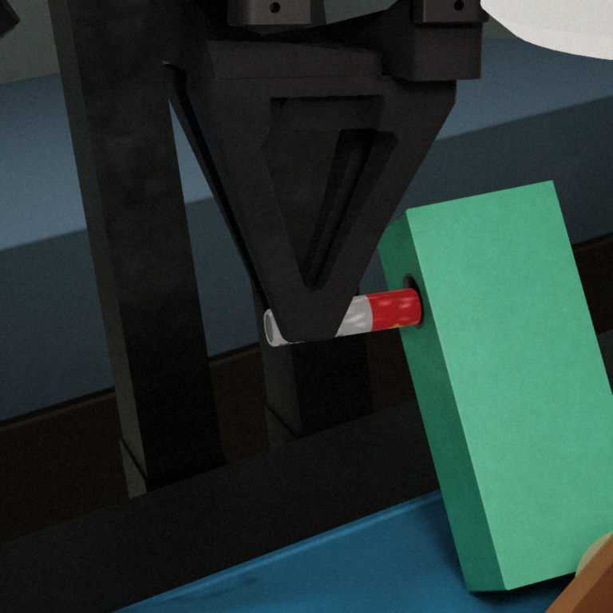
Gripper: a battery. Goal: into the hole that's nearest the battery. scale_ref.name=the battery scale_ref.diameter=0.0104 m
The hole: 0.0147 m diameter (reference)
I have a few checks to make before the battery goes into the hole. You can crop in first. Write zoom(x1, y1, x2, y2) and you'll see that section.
zoom(310, 250, 450, 390)
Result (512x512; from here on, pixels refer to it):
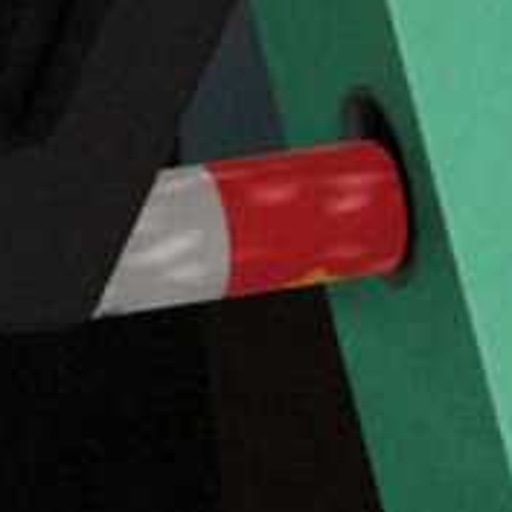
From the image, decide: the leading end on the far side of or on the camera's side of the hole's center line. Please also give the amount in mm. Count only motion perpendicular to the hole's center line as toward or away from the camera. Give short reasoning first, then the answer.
Leading end at (397, 202), hole at (378, 186)
Gap along the axis ≈ 0.5 mm
Pushed straight in, it lands at (403, 201)
Its miss has a component of 21.8 px towards the camera
Scale that way ≈ 4.18 px/mm
Offset = 21.8 / 4.18 = 5.2 mm
Answer: Camera's side, 5.2 mm
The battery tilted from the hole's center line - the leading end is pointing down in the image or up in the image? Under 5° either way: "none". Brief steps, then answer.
Leading end at (397, 202)
20 mm back along its center line: (152, 240)
If it were straight, that would be at (154, 255)
The difference has a component of 15.6 px up in the image
At about 13.08 px/mm, that's 15.6 / 13.08 = 1.2 mm
Its tail end leans asin(1.2 / 20) = 3° that way, so its leading end points down in the image
Answer: none
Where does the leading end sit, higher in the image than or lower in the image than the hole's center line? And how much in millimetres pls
Lower, 1.5 mm
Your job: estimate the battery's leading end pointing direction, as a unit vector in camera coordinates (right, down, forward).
[0.96, -0.14, 0.26]
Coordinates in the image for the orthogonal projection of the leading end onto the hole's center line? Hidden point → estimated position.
(371, 188)
